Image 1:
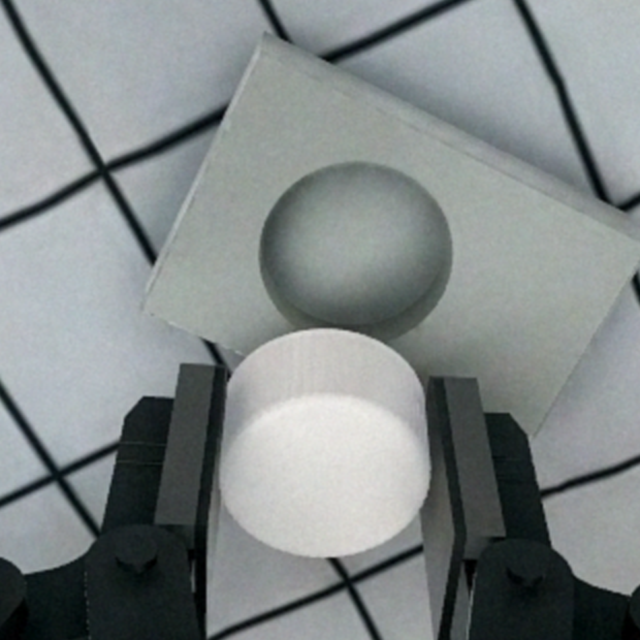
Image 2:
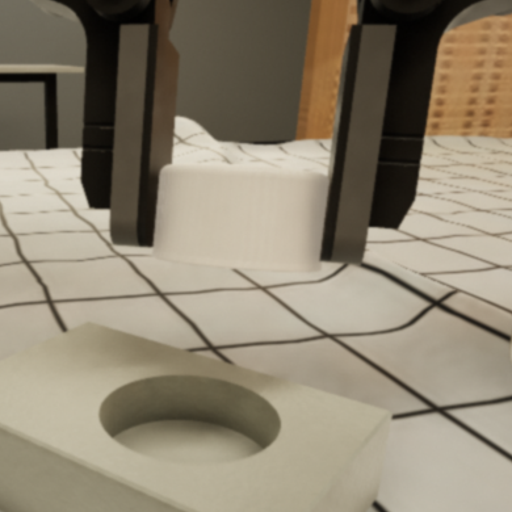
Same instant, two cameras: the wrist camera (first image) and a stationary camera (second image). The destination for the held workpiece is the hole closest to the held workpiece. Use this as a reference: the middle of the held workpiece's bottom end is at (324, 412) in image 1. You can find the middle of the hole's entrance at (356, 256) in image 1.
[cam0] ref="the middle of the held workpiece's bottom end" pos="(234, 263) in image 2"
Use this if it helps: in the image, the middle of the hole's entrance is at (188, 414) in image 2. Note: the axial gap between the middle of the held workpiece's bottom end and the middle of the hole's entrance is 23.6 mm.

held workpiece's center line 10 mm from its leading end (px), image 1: (324, 453)
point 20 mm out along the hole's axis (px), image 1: (362, 298)
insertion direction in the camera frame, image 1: [-0.07, -0.39, 0.92]
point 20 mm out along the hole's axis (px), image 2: (194, 309)
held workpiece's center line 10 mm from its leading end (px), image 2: (240, 209)
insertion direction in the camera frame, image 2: [-0.01, 0.93, 0.37]
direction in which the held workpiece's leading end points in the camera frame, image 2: [-0.07, 0.98, 0.17]
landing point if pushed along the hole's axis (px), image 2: (226, 376)
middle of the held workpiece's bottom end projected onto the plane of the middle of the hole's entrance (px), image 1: (321, 353)
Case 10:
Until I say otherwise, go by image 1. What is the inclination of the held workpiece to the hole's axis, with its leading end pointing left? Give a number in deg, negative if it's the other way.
-2
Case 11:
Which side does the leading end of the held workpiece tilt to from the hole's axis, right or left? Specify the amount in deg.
2° right
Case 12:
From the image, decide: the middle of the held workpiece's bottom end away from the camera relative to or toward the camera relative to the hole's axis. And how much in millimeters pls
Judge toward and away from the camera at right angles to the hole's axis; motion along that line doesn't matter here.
16.7 mm away
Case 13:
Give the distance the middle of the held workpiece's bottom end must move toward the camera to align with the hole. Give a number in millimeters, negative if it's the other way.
+16.7
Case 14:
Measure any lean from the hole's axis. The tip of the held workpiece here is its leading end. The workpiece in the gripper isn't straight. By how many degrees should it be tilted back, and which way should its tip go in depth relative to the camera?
12°, tip away from the camera
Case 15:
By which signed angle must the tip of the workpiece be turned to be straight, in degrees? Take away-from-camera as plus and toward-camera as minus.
+12°
